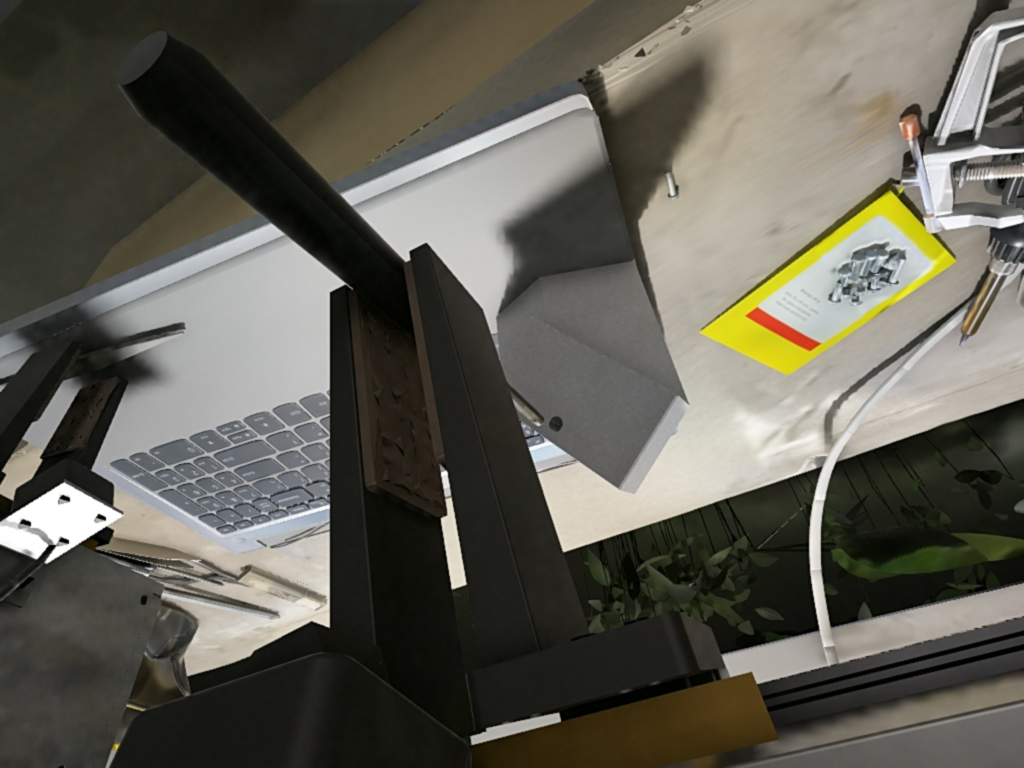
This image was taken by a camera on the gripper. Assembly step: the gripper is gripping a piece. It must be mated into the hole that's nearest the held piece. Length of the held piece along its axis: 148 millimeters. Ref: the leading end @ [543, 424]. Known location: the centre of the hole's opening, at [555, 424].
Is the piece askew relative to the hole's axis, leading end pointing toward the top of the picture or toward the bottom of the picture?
down
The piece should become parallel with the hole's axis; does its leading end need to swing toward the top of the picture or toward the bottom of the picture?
up
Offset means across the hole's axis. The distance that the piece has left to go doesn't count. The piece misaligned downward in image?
Yes
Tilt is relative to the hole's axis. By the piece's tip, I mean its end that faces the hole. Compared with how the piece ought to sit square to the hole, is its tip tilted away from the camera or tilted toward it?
Away from the camera
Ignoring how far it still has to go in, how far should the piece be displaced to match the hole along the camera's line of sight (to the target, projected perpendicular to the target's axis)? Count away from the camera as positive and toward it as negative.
+6.7 mm
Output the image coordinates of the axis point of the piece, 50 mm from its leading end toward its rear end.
[479, 365]
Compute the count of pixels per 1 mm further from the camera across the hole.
2.3
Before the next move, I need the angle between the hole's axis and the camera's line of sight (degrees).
28.0°
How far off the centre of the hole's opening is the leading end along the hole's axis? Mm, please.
21.1 mm
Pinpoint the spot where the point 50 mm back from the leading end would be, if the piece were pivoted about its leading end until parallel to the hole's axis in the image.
[461, 389]
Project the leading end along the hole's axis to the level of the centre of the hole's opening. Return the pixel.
[568, 434]
